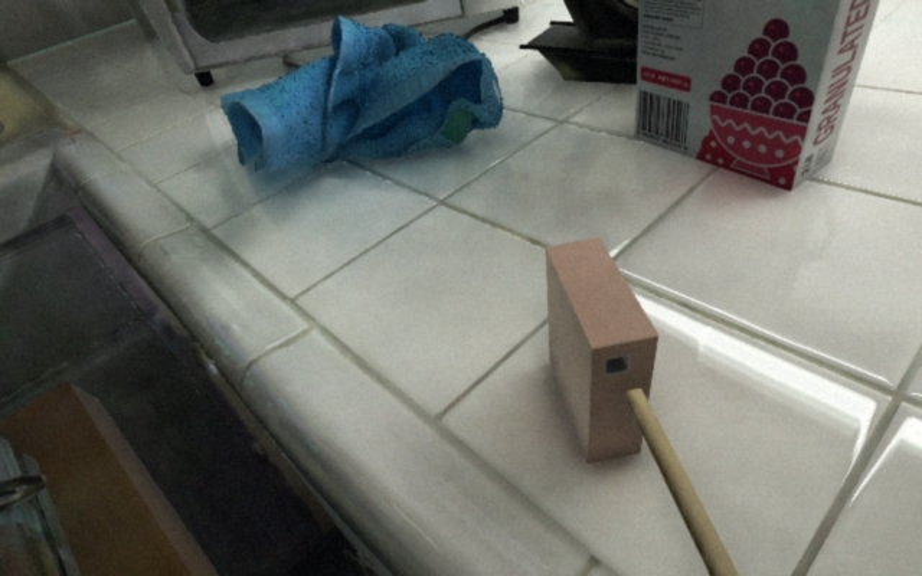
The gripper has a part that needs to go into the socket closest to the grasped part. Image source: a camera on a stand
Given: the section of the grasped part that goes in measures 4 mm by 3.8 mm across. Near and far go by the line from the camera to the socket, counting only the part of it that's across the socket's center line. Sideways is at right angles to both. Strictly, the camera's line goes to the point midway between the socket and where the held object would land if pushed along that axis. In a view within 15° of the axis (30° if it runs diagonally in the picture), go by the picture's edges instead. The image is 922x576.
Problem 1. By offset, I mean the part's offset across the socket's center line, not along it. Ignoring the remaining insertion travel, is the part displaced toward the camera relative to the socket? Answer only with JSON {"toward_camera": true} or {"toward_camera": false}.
{"toward_camera": true}

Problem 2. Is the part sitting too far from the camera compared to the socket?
No

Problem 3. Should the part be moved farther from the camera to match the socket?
Yes
